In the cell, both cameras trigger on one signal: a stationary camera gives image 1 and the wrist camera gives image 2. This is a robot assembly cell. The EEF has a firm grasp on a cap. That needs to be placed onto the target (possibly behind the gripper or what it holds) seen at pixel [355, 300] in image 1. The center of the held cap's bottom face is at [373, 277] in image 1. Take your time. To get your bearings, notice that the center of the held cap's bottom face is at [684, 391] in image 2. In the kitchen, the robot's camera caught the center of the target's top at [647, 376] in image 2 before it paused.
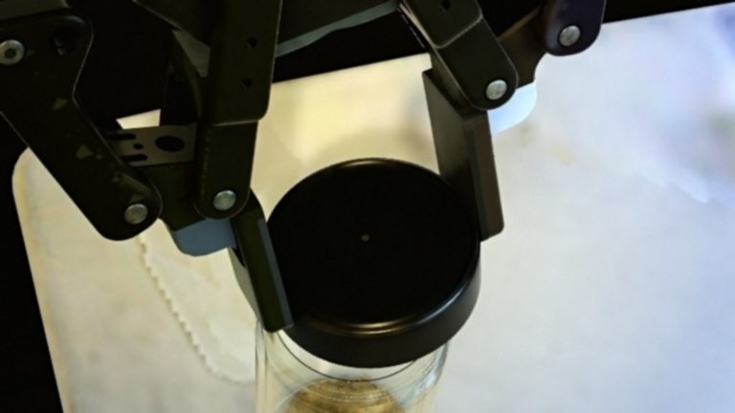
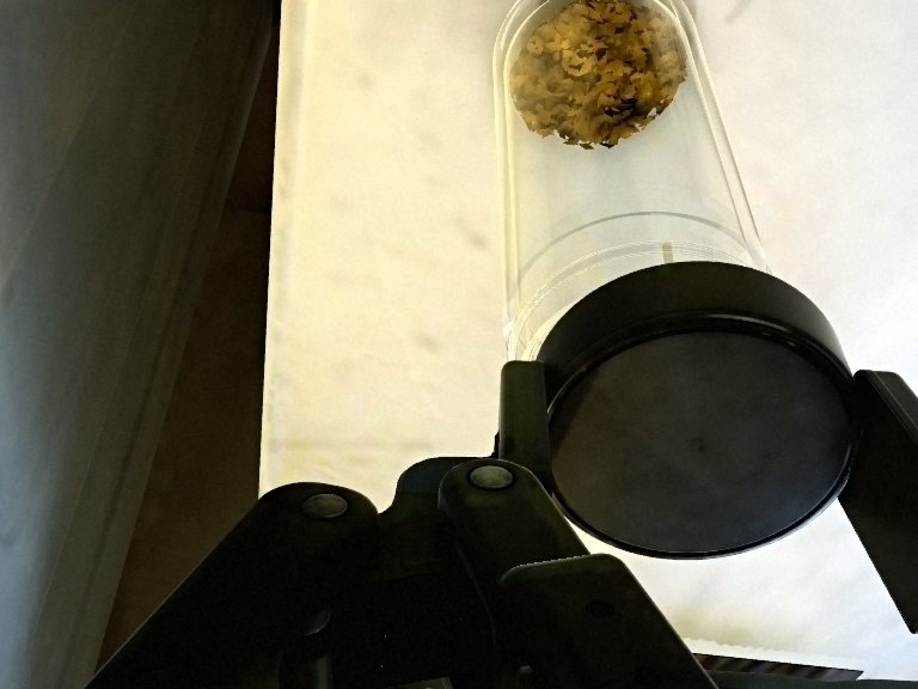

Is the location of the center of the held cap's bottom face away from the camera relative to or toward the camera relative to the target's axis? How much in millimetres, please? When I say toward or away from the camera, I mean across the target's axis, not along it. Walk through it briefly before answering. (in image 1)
Image 1: leading end at [373, 277], target at [355, 300]
Image 2: leading end at [684, 391], target at [647, 376]
Let g be the gap along the axis, d the offset away from image 1's camera, and s the offset to the right in image 1
s ≈ 3.9 mm
In image 1 it looks 5.6 mm out along the axis: 0.43 g + 0.9 d - 0.01 s = 5.6
In image 2 it looks 3.2 mm out along the axis: 0.74 g - 0.5 d + 0.45 s = 3.2
Solving: g = 4.7 mm, d = 4.0 mm
So: away, 4.0 mm

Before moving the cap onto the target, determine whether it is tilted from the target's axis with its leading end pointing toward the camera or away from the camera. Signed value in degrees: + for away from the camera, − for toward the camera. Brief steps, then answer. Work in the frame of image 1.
Leading end at [373, 277]
10 mm back along its center line: [370, 253]
If it were straight, that would be at [375, 257]
The difference has a component of 4.7 px away from the camera
At about 3.89 px/mm, that's 4.7 / 3.89 = 1.2 mm
Its tail end leans asin(1.2 / 10) = 7° that way, so its leading end points toward the camera
So: -7
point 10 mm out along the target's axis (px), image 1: [356, 281]
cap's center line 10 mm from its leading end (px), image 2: [692, 431]
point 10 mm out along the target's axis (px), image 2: [654, 422]
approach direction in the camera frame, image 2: [0.02, -0.71, 0.70]
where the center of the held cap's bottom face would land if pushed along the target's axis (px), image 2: [681, 370]
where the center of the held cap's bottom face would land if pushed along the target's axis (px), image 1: [372, 286]
